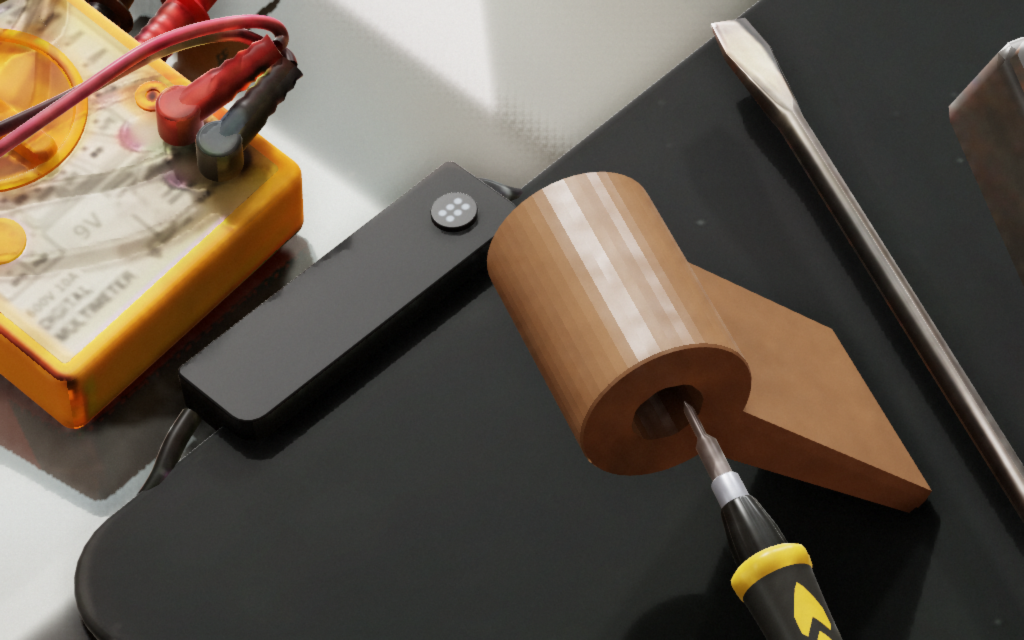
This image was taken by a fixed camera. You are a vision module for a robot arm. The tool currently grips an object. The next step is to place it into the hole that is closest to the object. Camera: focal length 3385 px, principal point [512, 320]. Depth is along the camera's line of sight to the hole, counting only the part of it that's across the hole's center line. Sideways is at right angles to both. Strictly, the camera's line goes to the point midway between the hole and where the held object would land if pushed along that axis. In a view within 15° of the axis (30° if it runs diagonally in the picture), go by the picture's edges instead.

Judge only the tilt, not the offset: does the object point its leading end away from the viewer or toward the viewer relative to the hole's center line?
toward

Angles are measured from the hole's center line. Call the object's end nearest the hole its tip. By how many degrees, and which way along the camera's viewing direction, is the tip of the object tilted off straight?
11° toward the camera

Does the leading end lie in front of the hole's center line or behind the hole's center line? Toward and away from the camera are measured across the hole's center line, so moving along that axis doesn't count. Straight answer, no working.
in front

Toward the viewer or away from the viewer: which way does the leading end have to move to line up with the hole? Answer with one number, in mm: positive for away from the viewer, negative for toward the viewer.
1.7

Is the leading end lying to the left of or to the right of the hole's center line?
right

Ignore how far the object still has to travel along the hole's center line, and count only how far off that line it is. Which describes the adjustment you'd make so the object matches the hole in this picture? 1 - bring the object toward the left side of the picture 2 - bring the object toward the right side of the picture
1

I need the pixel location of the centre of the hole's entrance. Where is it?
[667, 412]

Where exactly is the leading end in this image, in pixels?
[684, 401]

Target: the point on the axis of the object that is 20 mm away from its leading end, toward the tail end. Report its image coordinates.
[732, 495]

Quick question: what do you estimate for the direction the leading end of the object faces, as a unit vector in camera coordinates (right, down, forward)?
[-0.39, -0.81, 0.44]

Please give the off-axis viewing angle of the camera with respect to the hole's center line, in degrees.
55

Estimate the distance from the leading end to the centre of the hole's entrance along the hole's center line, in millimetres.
0.9

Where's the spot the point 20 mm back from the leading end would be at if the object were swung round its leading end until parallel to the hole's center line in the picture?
[731, 484]

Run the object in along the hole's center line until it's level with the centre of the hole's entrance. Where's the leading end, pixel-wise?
[682, 397]

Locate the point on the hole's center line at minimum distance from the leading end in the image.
[669, 416]

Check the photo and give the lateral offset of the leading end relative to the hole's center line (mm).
3.9
